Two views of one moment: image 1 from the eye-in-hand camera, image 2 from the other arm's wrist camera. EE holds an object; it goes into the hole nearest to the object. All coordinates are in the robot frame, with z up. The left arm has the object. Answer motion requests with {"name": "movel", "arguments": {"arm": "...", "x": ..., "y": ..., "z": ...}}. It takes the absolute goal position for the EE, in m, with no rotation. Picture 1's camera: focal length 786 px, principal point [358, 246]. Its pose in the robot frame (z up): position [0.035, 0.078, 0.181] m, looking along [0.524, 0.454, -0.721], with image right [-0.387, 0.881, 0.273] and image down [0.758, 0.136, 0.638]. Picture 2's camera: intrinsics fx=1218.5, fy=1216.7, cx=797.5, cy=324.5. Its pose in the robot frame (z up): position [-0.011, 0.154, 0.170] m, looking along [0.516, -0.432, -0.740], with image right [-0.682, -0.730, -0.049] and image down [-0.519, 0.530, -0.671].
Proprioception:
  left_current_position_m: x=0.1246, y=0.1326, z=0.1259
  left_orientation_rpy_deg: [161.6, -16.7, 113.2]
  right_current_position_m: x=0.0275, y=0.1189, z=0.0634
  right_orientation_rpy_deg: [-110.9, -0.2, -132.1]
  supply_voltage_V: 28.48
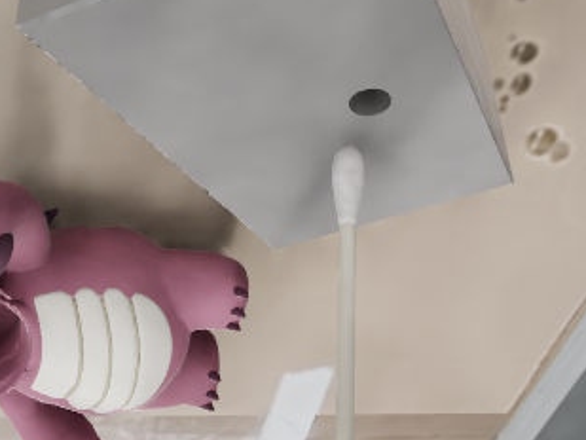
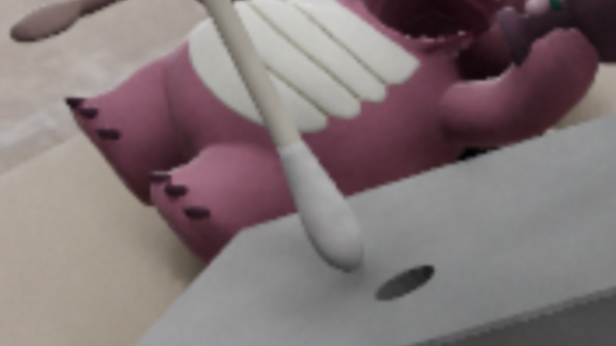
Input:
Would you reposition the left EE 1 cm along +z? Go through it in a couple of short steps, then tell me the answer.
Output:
Now at x=0.1246, y=0.1326, z=0.1259
Move by x=0.0000, y=0.0000, z=0.0100
x: 0.1246 + 0.0000 = 0.1246
y: 0.1326 + 0.0000 = 0.1326
z: 0.1259 + 0.0100 = 0.1359
Answer: {"name": "movel", "arguments": {"arm": "left", "x": 0.1246, "y": 0.1326, "z": 0.1359}}

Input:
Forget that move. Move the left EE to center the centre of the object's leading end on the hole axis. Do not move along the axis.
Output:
{"name": "movel", "arguments": {"arm": "left", "x": 0.1152, "y": 0.1309, "z": 0.1299}}
